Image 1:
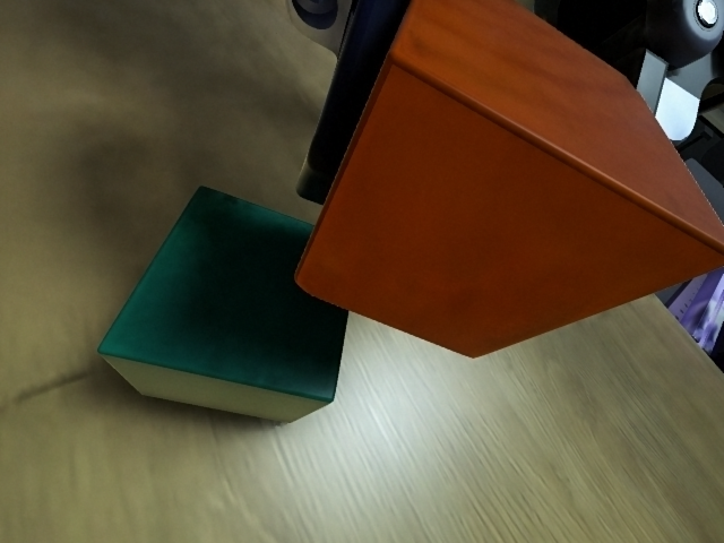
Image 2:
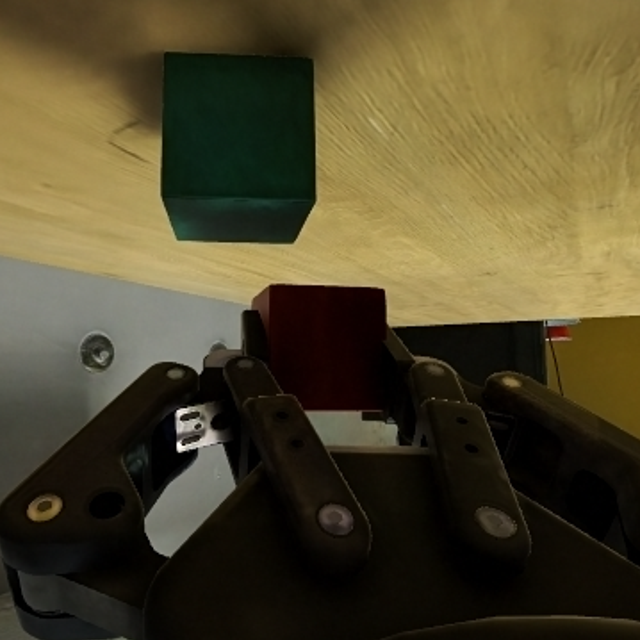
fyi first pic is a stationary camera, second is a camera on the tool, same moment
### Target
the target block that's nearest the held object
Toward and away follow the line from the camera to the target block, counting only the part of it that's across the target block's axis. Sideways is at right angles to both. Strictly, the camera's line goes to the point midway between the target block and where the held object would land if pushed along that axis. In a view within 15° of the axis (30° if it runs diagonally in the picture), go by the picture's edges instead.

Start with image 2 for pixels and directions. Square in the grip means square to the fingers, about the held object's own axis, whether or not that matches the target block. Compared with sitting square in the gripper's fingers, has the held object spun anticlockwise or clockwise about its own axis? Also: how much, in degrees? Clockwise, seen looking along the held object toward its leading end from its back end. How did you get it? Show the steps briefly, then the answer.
Across its leading end, its midline runs from (258, 291) to (363, 295)
Square in the fingers, that would run from (258, 292) to (365, 294)
So it's rolled about 6° clockwise
Final answer: 6 degrees clockwise

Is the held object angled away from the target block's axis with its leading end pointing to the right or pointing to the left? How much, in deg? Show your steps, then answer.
Leading end at (311, 293)
30 mm back along its center line: (312, 378)
If it were straight, that would be at (312, 378)
The difference has a component of 0.3 px to the left
At about 2.87 px/mm, that's 0.3 / 2.87 = 0.1 mm
Its back end leans asin(0.1 / 30) = 0° that way
Final answer: 0 degrees

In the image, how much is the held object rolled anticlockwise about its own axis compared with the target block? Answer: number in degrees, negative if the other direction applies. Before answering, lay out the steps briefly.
Across its leading end, its midline runs from (258, 291) to (363, 295)
Matched to the target block, that would run from (258, 292) to (365, 294)
So it's rolled about 5° clockwise
Final answer: -5

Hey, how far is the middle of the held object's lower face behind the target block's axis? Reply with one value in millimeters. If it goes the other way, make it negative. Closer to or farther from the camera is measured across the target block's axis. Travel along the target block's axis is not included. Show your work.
Image 2: leading end at (311, 293), target block at (237, 225)
Image 1: leading end at (401, 248), target block at (260, 281)
Let g be the gap along the axis, d the offset away from image 2's camera, and s the offset to the right in image 2
s ≈ 27.2 mm
In image 2 it looks 23.6 mm out along the axis: 0.95 g + 0.3 d - 0.02 s = 23.6
In image 1 it looks 13.9 mm out along the axis: 0.47 g - 0.88 d + 0.02 s = 13.9
Solving: g = 25.8 mm, d = -1.4 mm
Final answer: -1.4

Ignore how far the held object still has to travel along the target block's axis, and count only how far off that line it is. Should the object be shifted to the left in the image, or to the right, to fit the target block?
It should be shifted to the left.

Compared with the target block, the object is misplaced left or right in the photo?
Right
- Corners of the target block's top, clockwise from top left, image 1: (199, 181), (362, 240), (335, 404), (91, 351)
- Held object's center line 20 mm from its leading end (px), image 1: (457, 185)
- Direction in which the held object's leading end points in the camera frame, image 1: [-0.37, 0.47, 0.80]
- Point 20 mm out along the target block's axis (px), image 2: (236, 278)
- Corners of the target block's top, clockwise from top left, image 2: (159, 198), (317, 202), (294, 244), (176, 242)
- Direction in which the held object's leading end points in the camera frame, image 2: [0.01, -0.99, 0.10]
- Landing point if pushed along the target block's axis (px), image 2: (311, 223)
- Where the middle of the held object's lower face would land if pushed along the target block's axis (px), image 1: (358, 297)

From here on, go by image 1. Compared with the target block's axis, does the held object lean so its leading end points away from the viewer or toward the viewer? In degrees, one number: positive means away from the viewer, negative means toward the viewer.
+1
